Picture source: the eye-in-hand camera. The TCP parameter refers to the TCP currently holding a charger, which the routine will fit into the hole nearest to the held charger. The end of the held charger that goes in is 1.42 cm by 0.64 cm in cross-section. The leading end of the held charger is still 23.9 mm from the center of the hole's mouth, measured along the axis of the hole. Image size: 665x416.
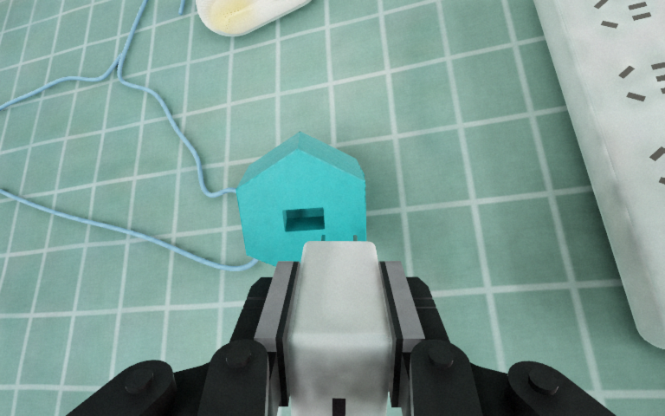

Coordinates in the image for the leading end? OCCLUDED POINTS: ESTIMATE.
(339, 241)
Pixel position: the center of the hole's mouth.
(303, 219)
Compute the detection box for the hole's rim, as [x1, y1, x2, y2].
[282, 207, 325, 232]
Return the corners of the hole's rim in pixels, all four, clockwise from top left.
(282, 210), (323, 207), (325, 229), (284, 232)
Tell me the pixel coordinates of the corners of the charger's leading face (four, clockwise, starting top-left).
(321, 234), (357, 234), (356, 248), (321, 248)
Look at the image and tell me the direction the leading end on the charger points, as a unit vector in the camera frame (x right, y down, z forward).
[0.02, -0.39, 0.92]
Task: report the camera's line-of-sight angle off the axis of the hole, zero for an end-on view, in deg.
24.6
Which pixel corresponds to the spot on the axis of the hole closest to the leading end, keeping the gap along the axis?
(302, 244)
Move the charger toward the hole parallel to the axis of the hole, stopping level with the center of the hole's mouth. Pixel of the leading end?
(335, 217)
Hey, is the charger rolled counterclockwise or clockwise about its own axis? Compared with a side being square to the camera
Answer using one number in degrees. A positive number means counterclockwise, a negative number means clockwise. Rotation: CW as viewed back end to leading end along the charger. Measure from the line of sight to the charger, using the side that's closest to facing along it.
-0.5
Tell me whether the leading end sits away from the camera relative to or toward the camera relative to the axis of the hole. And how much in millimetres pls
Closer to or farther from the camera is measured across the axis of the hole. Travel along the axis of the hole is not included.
0 mm
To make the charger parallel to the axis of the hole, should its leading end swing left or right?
Left
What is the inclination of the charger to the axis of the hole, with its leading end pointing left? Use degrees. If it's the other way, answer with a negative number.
-4.0
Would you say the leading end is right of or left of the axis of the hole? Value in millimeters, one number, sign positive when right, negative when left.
15
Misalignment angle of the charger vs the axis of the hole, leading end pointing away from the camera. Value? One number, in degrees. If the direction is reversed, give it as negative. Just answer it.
-0.2
